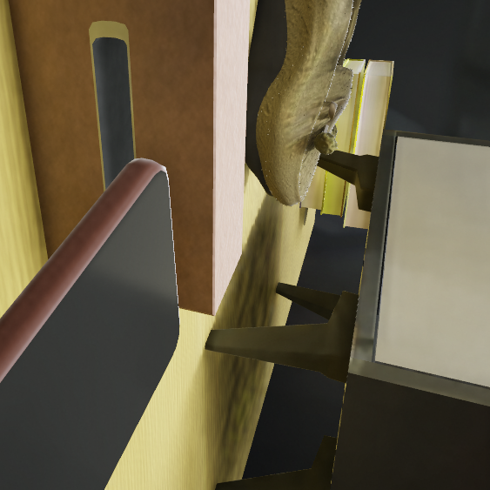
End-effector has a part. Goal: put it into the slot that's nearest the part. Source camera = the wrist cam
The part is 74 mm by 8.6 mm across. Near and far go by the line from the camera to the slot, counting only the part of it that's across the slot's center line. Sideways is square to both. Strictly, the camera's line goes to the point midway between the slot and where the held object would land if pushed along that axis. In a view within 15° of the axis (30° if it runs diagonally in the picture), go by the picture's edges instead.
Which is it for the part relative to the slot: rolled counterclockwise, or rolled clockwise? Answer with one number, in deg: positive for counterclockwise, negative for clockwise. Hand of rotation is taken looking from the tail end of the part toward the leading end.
-1

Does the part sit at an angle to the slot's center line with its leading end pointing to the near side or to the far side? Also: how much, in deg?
8 degrees to the near side

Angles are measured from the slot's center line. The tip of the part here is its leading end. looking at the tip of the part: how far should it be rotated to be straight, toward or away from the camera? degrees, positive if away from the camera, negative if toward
+8°

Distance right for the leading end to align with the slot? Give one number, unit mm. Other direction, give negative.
-30.6

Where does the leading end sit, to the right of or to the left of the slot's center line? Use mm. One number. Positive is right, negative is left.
30.6

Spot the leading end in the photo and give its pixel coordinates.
[164, 252]

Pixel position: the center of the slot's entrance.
[117, 150]

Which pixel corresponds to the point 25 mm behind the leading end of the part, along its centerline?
[124, 315]

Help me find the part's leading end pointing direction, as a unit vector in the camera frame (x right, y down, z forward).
[0.42, -0.56, 0.72]

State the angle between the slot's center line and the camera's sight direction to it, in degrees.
37

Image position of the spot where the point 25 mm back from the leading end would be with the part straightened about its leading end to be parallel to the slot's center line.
[130, 307]

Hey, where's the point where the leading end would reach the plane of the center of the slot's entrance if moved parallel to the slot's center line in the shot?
[196, 199]

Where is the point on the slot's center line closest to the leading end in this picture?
[74, 196]
